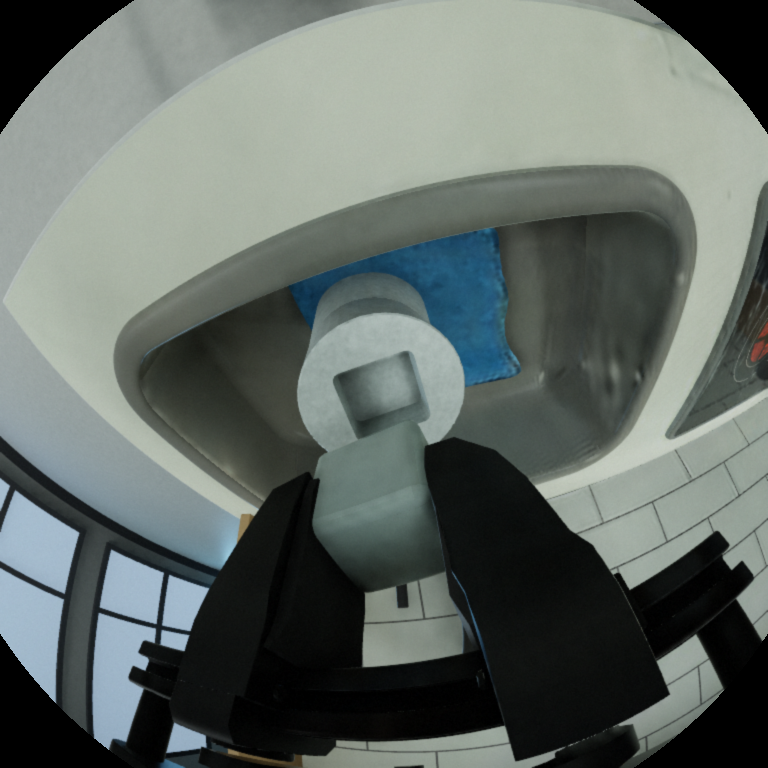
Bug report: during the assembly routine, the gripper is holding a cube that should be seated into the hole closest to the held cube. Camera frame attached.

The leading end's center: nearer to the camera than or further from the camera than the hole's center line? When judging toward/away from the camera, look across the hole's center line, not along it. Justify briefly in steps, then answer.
Leading end at (386, 473), hole at (383, 398)
Gap along the axis ≈ 35.3 mm
Pushed straight in, it lands at (372, 405)
Its miss has a component of 3.6 px further from the camera
Scale that way ≈ 2.66 px/mm
Offset = 3.6 / 2.66 = 1.4 mm
So: Further
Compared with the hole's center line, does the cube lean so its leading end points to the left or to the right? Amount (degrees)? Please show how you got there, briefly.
Leading end at (386, 473)
20 mm back along its center line: (388, 538)
If it were straight, that would be at (401, 537)
The difference has a component of 11.9 px to the left
At about 5.28 px/mm, that's 11.9 / 5.28 = 2.3 mm
Its rear end leans asin(2.3 / 20) = 7° that way, so its leading end points to the right
So: 7° right
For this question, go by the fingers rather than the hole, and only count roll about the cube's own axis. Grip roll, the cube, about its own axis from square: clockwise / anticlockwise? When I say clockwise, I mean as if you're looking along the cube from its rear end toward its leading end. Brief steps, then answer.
Across its leading end, its midline runs from (342, 489) to (434, 453)
Square in the fingers, that would run from (339, 485) to (436, 458)
So it's rolled about 8° anticlockwise
So: Anticlockwise
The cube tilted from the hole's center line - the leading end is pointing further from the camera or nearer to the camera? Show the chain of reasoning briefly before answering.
If it were straight, the cube would be seen about 40° from end-on
It's seen about 39° from end-on
Its rear end leans 40 - 39 = 1° nearer to the camera, so its leading end points further from the camera
So: Further
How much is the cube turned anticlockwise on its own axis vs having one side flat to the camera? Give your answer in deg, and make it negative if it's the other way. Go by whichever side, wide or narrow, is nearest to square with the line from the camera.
25
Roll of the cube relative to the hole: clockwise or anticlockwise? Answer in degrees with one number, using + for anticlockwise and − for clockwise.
9
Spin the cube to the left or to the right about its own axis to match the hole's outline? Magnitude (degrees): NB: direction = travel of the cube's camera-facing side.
9° right
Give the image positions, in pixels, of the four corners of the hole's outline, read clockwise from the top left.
(330, 376), (411, 348), (432, 418), (359, 443)
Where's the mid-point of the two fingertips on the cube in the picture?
(387, 497)
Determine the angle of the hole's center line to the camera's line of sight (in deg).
27
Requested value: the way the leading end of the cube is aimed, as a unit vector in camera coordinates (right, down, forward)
[-0.01, -0.39, 0.92]
